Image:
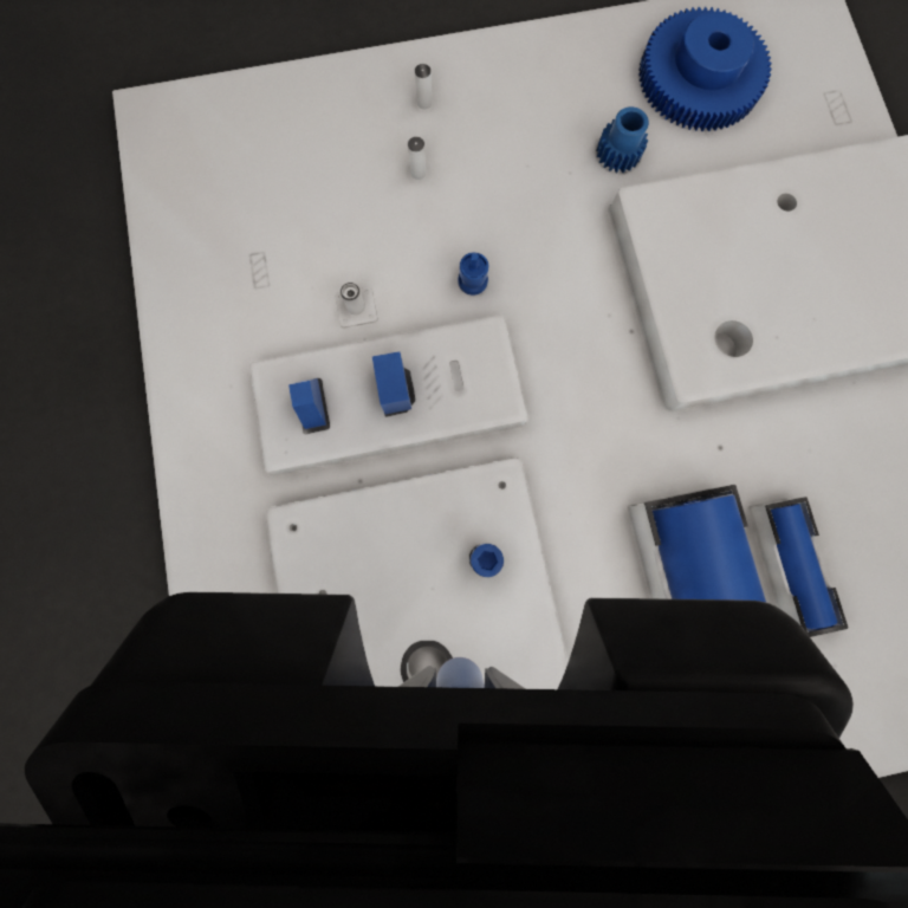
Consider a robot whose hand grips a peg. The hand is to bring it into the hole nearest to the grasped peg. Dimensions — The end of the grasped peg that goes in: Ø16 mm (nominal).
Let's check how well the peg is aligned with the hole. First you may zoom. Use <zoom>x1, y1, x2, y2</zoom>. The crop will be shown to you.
<zoom>380, 590, 530, 740</zoom>
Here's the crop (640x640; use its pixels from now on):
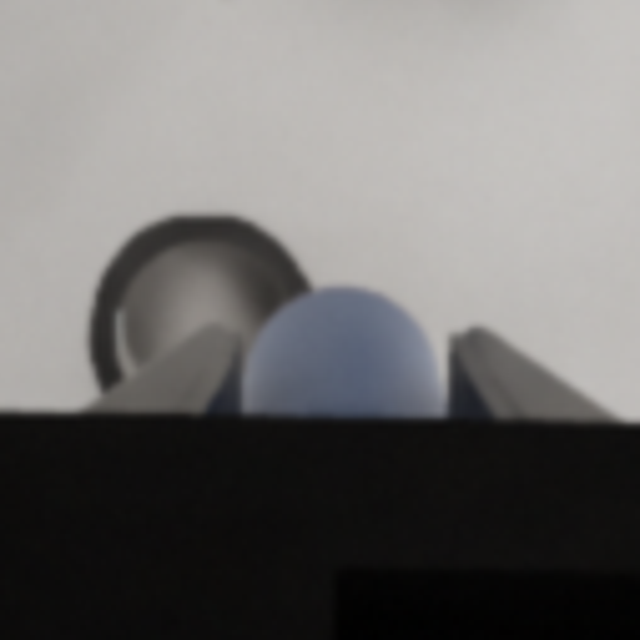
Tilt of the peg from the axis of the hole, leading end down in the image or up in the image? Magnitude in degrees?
down, 1°
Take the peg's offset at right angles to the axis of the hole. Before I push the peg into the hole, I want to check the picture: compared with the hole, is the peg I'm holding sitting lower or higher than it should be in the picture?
higher
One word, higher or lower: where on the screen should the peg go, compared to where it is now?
lower
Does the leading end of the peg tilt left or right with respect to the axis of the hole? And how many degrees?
right, 1°
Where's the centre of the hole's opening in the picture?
(205, 334)
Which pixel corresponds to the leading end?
(342, 389)
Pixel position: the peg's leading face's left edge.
(242, 389)
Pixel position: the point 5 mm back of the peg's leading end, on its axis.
(342, 404)
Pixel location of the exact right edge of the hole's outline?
(296, 334)
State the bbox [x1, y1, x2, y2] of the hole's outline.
[115, 241, 295, 430]
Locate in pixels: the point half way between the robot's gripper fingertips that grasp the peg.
(333, 379)
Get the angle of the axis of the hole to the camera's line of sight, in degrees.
13°
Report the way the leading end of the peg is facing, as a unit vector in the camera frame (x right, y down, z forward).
[0.00, 0.19, 0.98]
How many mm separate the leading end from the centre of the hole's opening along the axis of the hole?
Can't tell exactly from nearly end-on: about 20 to 43 mm. A look from the side would help.
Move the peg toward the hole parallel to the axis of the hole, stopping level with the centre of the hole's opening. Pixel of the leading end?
(336, 298)
